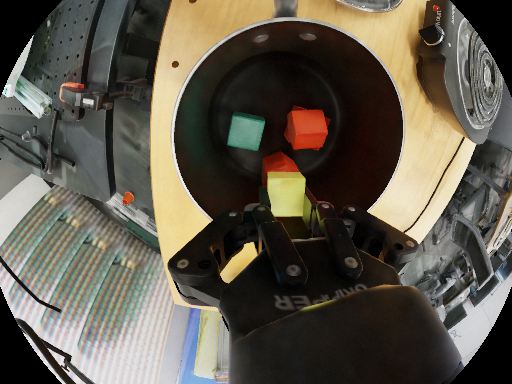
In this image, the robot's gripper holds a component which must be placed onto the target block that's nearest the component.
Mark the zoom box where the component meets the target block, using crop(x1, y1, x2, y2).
crop(220, 130, 320, 230)
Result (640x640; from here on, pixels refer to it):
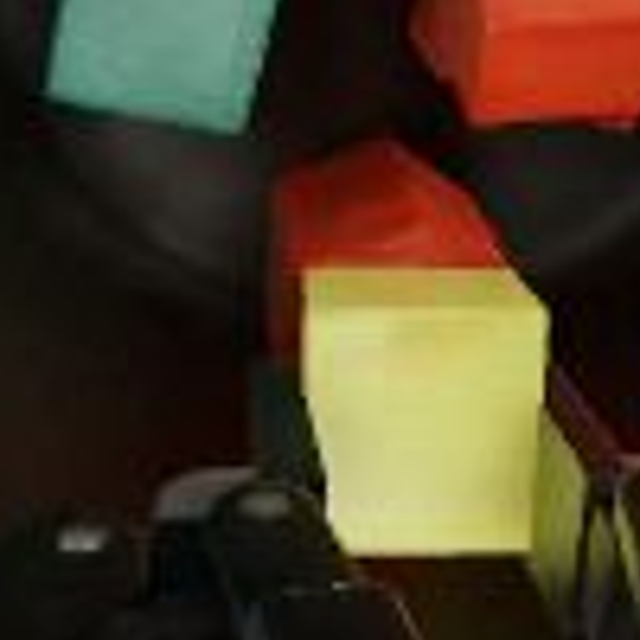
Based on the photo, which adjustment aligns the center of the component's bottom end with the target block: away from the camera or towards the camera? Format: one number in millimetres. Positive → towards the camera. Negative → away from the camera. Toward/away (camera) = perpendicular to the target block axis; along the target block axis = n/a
-2.7
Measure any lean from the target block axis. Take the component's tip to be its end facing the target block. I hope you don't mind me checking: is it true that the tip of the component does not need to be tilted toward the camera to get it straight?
No
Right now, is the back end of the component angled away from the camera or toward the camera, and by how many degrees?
Toward the camera, 16 degrees
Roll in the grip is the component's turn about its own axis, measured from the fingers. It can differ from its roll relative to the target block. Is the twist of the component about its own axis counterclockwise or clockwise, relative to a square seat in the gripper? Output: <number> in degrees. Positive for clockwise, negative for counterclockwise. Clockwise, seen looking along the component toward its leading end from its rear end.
-1
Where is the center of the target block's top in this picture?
(401, 345)
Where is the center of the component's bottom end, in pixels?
(406, 375)
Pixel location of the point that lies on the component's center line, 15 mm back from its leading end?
(415, 406)
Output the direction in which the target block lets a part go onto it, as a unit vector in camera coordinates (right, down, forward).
[-0.03, -0.53, 0.85]
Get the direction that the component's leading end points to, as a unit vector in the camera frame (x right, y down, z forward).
[0.06, -0.29, 0.96]
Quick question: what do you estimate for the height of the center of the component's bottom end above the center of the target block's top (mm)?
13.1
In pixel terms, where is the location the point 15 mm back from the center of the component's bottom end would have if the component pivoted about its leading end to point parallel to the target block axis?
(423, 432)
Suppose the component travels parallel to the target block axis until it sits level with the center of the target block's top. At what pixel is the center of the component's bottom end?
(393, 332)
